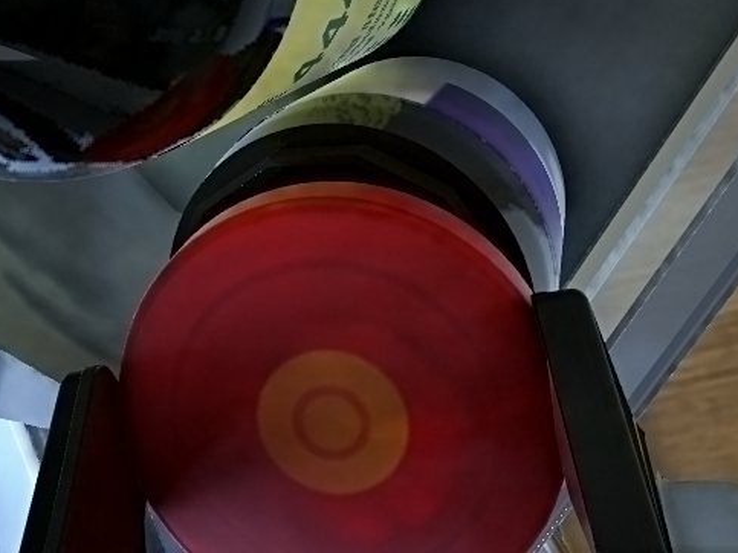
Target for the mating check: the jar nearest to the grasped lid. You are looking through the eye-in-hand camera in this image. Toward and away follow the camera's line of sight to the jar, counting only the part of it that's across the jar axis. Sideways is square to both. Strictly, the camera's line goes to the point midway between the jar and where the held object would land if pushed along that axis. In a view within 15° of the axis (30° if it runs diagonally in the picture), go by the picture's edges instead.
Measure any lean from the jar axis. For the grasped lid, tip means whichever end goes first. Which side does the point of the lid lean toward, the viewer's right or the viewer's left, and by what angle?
The viewer's left, 6°
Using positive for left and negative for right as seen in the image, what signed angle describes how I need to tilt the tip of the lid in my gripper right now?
-6°
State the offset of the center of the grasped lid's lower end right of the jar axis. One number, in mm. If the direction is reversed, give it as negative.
6.6
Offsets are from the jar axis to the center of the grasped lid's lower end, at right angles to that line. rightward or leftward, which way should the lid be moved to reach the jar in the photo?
leftward
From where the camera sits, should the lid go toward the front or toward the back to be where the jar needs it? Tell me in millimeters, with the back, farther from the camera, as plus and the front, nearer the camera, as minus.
-2.7 mm
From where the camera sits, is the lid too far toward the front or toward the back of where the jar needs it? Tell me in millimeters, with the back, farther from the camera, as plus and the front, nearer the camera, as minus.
+2.7 mm
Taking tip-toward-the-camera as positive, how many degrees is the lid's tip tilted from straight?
-5 degrees
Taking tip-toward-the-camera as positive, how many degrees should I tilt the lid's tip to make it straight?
5 degrees
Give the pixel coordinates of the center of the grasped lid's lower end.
(340, 388)
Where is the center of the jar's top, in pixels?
(328, 325)
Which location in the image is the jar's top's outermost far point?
(249, 457)
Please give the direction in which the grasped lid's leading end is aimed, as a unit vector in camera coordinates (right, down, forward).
[0.21, -0.14, 0.97]
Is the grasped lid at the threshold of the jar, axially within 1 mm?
No
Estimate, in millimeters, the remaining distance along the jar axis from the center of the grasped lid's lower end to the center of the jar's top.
9.8 mm
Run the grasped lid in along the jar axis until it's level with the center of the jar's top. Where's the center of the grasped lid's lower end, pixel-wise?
(355, 361)
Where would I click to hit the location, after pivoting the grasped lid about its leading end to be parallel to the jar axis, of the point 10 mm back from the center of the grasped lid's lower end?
(323, 420)
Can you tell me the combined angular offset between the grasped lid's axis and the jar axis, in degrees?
8
